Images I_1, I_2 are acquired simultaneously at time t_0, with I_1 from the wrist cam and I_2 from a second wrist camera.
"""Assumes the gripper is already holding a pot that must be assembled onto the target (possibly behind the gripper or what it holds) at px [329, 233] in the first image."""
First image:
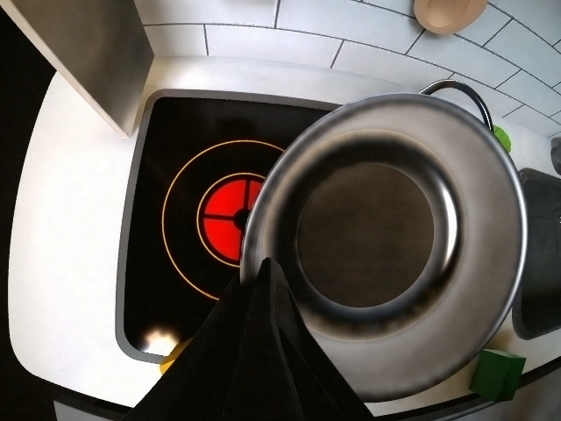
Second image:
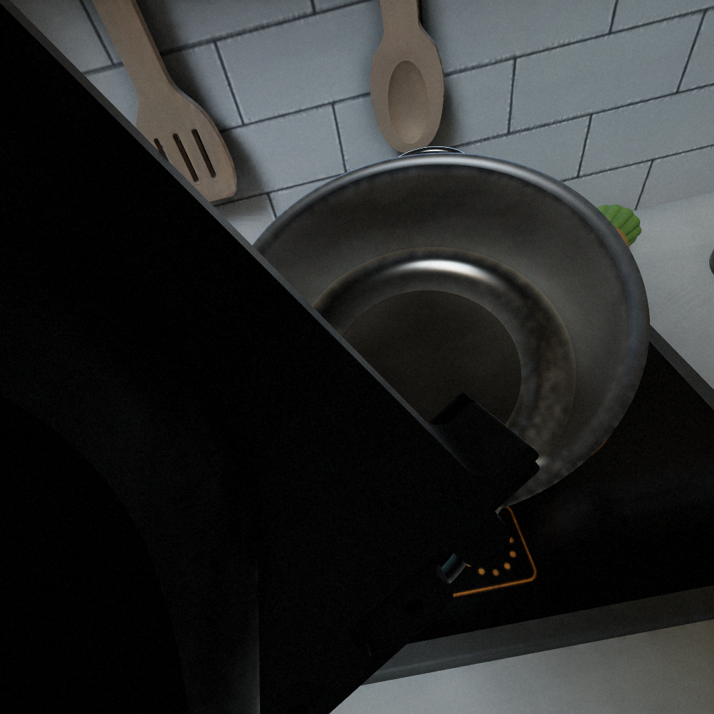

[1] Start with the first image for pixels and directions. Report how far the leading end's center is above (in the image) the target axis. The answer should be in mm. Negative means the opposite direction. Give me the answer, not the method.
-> -9.0

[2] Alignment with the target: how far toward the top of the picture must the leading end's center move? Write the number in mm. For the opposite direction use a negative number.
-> +9.0

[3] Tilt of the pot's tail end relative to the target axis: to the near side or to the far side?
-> Near side

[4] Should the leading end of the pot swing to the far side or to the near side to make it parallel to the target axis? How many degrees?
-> Near side, 8.2 deg

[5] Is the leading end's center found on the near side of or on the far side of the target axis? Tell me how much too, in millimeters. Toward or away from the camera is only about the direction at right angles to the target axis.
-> Far side, 8.4 mm

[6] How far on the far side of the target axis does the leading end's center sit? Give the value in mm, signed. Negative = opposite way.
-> +8.4

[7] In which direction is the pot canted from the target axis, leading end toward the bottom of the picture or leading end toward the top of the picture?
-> Up

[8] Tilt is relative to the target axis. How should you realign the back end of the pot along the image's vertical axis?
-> Tilt it up
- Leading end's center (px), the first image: (370, 239)
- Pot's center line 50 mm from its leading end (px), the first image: (415, 267)
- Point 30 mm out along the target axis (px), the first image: (344, 228)
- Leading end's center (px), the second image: (420, 369)
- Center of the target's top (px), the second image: (403, 419)
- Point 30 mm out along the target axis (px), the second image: (396, 382)
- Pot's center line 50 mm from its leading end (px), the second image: (410, 301)
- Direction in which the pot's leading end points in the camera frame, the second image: [0.21, 0.43, 0.88]
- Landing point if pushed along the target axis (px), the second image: (426, 425)
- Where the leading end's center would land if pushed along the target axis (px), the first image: (344, 243)

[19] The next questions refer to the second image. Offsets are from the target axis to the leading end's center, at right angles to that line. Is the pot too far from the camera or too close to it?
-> Too close to the camera, by 5.1 mm.

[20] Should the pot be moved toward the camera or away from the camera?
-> away from the camera
